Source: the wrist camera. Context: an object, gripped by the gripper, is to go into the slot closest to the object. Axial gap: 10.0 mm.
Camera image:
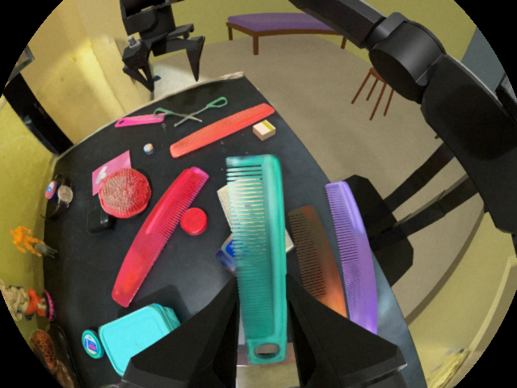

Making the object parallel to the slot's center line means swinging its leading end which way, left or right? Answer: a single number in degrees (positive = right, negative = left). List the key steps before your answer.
Leading end at (267, 361)
50 mm back along its center line: (264, 317)
If it were straight, that would be at (267, 309)
The difference has a component of 3.7 px left
At about 1.57 px/mm, that's 3.7 / 1.57 = 2.4 mm
Its rear end leans asin(2.4 / 50) = 3° that way, so its leading end points right
=> -3

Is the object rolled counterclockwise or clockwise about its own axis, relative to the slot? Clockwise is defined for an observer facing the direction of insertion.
counterclockwise

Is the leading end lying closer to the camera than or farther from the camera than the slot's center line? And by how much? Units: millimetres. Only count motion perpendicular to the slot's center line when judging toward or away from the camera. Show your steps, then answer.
Leading end at (267, 361), slot at (262, 354)
Gap along the axis ≈ 10.0 mm
Pushed straight in, it lands at (267, 369)
Its miss has a component of 15.3 px closer to the camera
Scale that way ≈ 0.75 px/mm
Offset = 15.3 / 0.75 = 20.4 mm
=> 20.4 mm closer

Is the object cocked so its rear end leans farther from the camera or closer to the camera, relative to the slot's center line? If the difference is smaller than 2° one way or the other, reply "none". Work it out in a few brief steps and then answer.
If it were straight, the object would be seen about 46° from end-on
It's seen about 36° from end-on
Its rear end leans 46 - 36 = 10° closer to the camera, so its leading end points farther from the camera
=> closer

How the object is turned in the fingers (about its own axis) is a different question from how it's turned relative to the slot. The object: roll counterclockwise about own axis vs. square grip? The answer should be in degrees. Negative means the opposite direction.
6

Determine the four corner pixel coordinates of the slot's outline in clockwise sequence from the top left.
(245, 353), (279, 352), (280, 355), (245, 356)

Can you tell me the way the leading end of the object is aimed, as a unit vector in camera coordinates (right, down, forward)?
[0.07, 1.00, 0.05]

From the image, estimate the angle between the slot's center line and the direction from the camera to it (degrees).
48

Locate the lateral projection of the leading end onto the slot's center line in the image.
(262, 346)

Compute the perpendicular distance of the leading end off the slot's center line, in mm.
20.9
